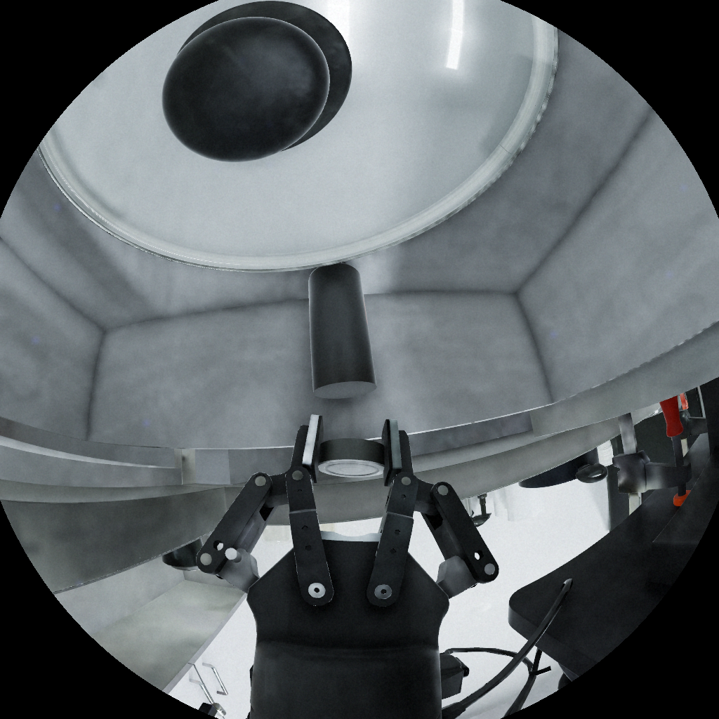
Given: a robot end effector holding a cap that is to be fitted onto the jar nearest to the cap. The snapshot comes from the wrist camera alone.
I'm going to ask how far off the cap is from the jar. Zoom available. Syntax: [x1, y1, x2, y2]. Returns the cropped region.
[280, 360, 400, 480]
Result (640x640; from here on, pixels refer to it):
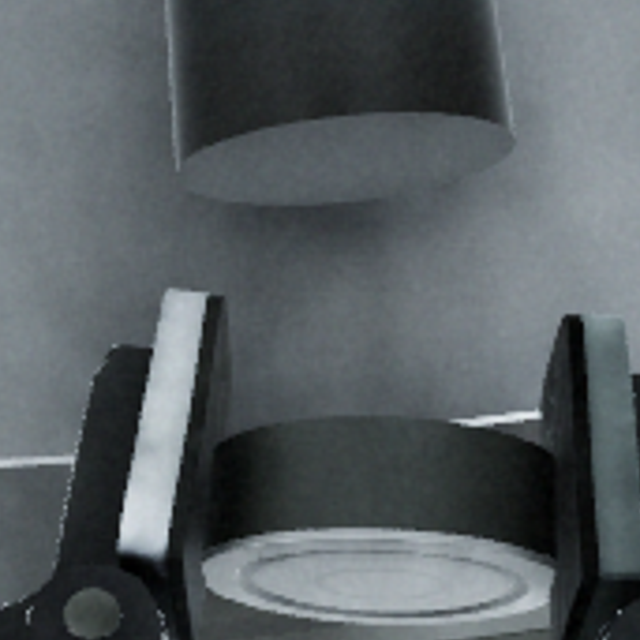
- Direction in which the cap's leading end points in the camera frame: [0.02, -0.80, 0.61]

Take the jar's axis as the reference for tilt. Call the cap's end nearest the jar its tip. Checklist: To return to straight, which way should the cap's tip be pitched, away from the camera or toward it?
The tip should be pitched 16° toward the camera.

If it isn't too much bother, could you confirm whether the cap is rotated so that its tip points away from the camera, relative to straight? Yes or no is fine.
Yes
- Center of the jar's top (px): [346, 163]
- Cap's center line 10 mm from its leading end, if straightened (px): [395, 563]
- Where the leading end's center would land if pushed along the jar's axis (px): [350, 163]
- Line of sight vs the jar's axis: 76°
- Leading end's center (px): [385, 477]
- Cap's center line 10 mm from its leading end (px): [382, 561]
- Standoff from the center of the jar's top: 37 mm
